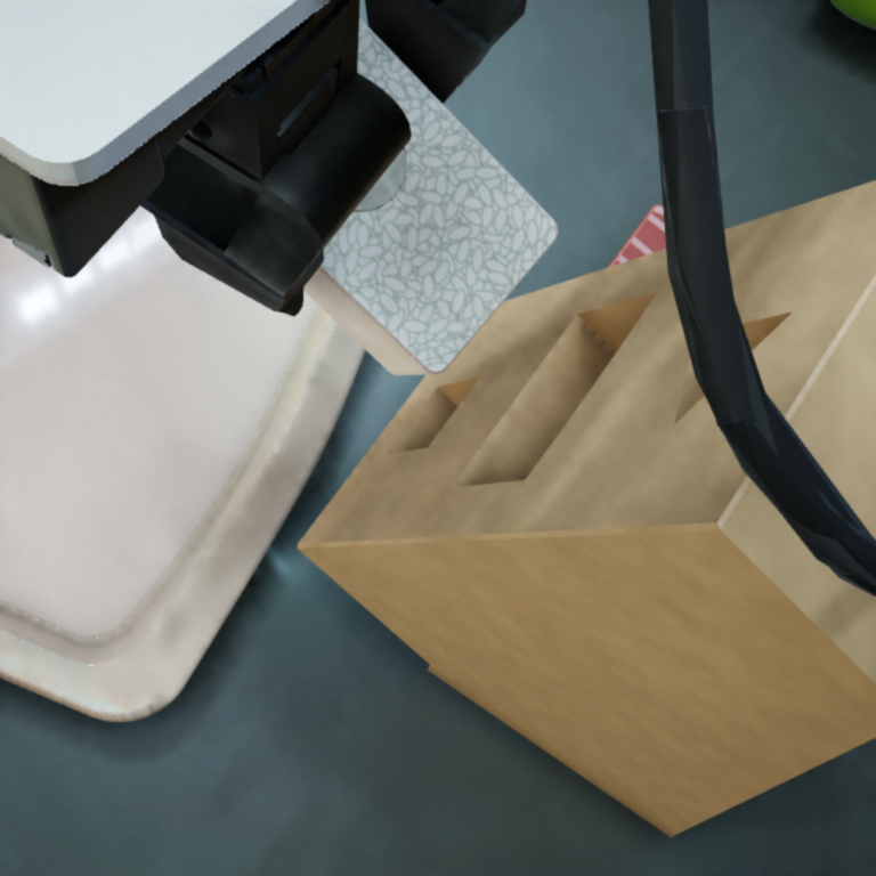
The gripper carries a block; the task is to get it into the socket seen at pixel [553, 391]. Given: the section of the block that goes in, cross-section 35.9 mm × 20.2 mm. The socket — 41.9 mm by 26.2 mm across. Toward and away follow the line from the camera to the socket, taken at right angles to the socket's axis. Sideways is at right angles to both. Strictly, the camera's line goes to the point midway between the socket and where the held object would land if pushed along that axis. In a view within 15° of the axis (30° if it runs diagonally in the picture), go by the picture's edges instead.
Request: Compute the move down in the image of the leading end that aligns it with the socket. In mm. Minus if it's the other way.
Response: 1.4

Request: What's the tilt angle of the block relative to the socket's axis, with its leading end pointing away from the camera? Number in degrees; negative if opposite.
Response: -1

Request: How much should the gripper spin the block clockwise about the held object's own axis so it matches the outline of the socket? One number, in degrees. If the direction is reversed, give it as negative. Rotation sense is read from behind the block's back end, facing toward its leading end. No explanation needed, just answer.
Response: -9

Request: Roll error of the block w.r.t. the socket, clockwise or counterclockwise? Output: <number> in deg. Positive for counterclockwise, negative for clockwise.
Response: -9

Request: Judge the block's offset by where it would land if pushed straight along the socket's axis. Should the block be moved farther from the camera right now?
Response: No

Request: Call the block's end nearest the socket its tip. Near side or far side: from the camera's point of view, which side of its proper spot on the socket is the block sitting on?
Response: Far side

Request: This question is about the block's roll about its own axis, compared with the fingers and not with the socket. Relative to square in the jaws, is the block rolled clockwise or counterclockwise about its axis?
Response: clockwise

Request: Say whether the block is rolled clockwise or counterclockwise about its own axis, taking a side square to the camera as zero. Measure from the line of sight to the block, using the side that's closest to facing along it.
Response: counterclockwise
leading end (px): [480, 307]
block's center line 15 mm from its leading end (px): [422, 249]
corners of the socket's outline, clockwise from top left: [576, 314], [659, 290], [527, 479], [450, 488]
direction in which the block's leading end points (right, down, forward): [0.70, 0.66, 0.28]
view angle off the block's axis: 76 deg
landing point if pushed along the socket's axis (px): [538, 364]
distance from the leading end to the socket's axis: 16.6 mm
